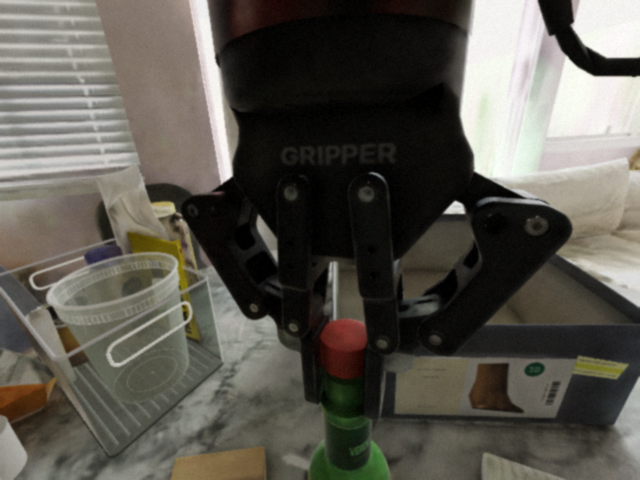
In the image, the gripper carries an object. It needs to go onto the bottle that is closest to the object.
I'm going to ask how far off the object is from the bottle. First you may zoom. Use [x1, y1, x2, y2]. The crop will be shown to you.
[290, 290, 390, 390]
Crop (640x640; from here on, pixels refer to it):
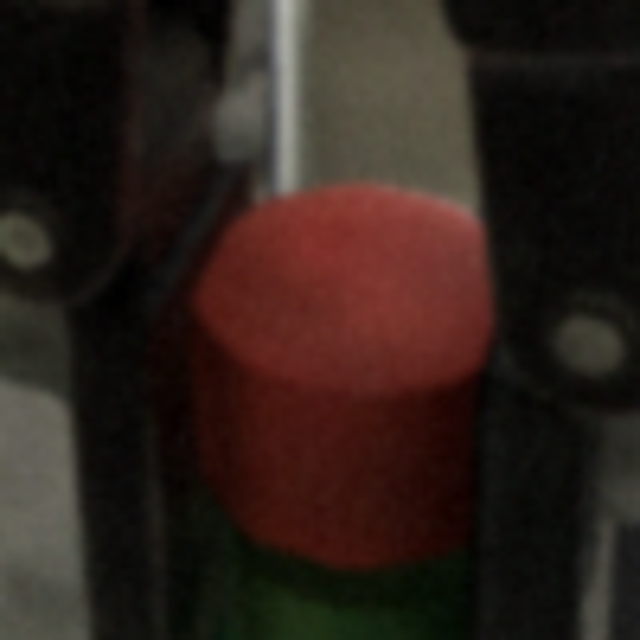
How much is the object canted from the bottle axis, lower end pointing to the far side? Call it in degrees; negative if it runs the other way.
-2
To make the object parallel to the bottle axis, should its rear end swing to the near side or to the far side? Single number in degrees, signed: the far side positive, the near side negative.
-2
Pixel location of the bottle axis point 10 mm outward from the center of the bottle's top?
(362, 386)
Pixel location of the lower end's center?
(360, 443)
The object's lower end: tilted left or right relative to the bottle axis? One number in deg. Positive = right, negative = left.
1
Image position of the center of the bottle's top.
(363, 492)
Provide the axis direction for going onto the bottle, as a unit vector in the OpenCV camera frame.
[0.04, 0.92, 0.38]
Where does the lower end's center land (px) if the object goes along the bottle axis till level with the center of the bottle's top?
(360, 487)
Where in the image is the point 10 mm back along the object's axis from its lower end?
(357, 331)
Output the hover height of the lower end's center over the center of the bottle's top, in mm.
4.3 mm
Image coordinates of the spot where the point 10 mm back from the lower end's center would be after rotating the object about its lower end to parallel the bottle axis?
(359, 335)
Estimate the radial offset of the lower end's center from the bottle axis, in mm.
0.5 mm
